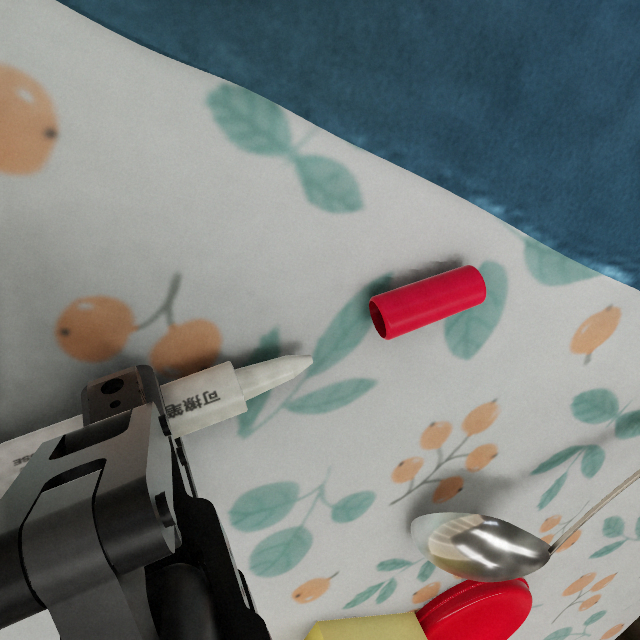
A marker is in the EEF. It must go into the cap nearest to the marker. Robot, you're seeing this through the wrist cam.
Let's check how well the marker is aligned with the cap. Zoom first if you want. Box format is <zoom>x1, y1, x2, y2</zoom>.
<zoom>240, 240, 440, 440</zoom>
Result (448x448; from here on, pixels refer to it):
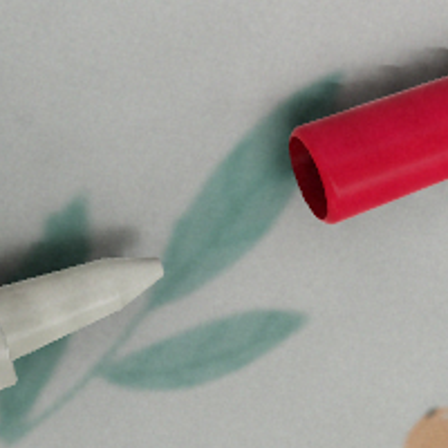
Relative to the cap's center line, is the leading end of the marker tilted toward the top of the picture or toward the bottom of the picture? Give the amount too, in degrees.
0.0 deg
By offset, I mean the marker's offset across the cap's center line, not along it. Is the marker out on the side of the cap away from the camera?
Yes
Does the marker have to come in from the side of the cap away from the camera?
Yes
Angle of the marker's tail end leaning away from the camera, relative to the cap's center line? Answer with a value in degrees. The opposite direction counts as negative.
-2.6
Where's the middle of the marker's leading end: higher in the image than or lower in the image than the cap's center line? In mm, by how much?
lower, 4.7 mm
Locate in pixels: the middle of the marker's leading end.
(160, 265)
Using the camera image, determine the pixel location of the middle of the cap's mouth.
(308, 178)
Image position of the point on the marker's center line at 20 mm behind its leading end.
(36, 312)
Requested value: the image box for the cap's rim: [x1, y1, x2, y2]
[289, 136, 327, 219]
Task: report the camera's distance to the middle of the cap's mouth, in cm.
18.8 cm
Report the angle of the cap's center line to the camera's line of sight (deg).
74.2 deg
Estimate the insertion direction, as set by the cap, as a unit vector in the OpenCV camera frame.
[0.93, -0.33, 0.18]
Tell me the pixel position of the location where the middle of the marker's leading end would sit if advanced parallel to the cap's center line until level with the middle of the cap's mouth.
(307, 211)
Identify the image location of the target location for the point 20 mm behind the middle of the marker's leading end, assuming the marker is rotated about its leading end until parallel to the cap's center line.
(35, 312)
